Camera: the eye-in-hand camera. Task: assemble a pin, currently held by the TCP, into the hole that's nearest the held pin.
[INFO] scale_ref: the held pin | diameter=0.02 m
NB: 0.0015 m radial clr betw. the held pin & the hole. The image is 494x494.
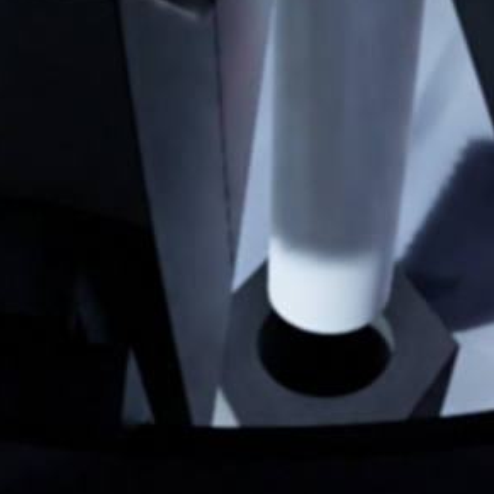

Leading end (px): (329, 289)
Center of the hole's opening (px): (325, 342)
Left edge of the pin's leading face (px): (269, 286)
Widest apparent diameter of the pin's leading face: 120 px
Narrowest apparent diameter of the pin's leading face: 84 px
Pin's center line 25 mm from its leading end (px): (336, 191)
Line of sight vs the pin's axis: 39.4 degrees
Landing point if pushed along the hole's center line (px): (328, 315)

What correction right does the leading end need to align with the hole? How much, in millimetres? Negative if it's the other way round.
0

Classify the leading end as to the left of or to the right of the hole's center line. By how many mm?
0 mm

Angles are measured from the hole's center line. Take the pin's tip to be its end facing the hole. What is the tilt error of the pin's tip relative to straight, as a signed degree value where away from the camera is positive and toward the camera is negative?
-5.7°

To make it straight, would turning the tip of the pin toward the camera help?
No

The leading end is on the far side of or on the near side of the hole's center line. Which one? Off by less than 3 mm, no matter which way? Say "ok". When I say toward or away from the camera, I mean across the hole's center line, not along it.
Far side

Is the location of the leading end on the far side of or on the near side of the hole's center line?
Far side

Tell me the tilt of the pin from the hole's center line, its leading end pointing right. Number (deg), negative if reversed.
-1.3

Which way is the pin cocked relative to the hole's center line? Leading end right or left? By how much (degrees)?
1.3 degrees left
